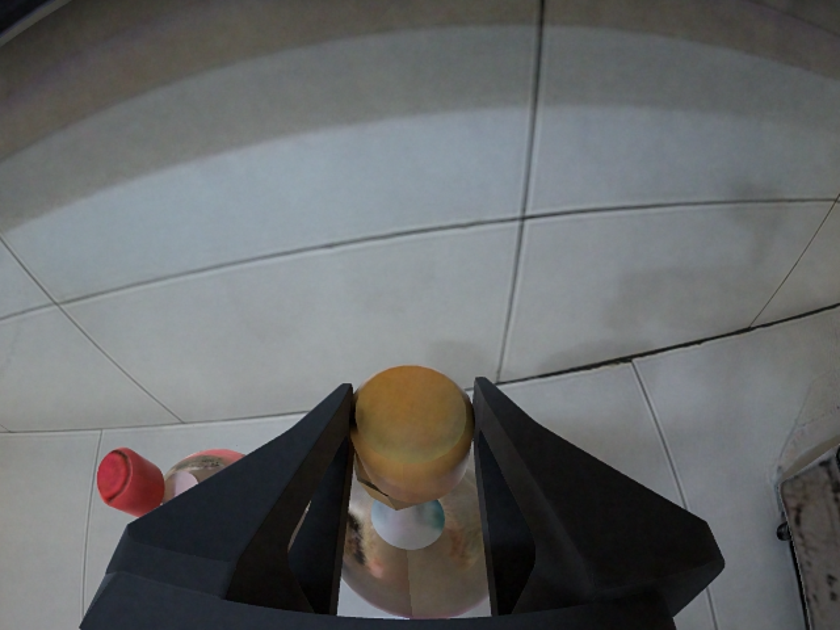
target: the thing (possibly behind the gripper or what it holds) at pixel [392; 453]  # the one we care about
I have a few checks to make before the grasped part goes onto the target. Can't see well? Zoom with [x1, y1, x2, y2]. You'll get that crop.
[350, 310, 570, 530]
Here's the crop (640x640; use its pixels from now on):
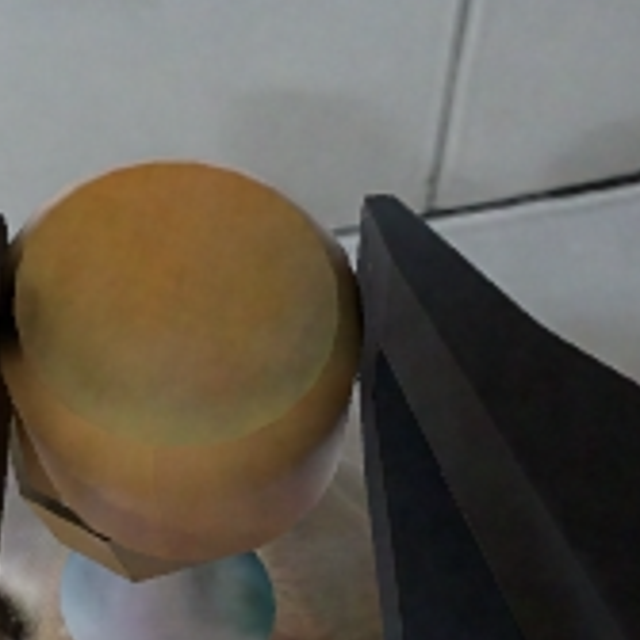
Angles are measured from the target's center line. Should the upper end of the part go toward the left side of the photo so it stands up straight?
Yes
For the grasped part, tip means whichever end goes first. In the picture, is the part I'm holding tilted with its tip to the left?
Yes
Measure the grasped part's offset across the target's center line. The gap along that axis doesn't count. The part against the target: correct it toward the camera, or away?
away
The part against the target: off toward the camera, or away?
toward the camera
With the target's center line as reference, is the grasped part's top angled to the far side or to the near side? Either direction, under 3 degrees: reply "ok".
ok
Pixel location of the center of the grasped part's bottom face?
[188, 413]
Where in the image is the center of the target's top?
[123, 418]
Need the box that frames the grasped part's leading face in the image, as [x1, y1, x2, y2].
[32, 278, 345, 560]
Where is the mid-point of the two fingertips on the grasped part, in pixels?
[182, 260]
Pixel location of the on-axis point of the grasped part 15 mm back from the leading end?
[191, 358]
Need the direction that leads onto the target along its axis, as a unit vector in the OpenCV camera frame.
[0.07, 0.59, 0.80]
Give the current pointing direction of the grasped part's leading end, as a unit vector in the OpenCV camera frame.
[-0.03, 0.64, 0.77]
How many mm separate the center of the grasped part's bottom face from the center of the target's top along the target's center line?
3.4 mm
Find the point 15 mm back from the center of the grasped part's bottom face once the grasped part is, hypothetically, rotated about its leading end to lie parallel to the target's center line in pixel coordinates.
[175, 365]
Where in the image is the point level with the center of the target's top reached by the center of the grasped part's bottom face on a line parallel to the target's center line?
[191, 422]
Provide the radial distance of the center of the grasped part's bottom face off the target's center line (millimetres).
7.6
